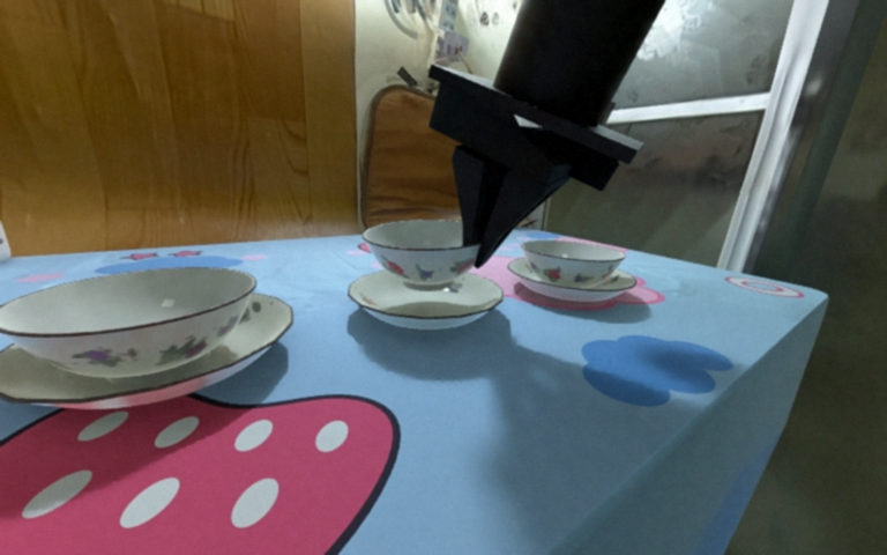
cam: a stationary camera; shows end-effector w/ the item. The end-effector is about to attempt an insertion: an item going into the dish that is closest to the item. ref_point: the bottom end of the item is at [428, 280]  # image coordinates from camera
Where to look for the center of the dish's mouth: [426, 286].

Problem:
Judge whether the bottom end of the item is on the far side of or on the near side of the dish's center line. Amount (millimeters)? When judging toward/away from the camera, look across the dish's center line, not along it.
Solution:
Can't tell exactly from this view: somewhere between 4.0 mm to the near side and 8.0 mm to the far side. I'd look again from closer, or from another side.

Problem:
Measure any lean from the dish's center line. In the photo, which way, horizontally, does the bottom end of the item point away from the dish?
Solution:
Right

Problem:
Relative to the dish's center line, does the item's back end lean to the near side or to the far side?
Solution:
near side

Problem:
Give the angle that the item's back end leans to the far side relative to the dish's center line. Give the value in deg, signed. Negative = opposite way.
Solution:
-4.0

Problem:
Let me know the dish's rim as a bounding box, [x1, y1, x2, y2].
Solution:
[351, 267, 501, 316]

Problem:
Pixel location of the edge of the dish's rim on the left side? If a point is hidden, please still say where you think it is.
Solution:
[351, 284]

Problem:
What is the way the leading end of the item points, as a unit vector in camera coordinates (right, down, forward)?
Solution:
[0.00, 0.94, 0.35]

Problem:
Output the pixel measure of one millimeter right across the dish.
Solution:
1.3

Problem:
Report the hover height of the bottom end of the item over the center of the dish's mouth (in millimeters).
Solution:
5.4 mm

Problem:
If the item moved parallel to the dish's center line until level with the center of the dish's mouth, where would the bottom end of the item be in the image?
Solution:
[428, 287]

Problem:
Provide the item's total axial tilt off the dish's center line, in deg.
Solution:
4.9°
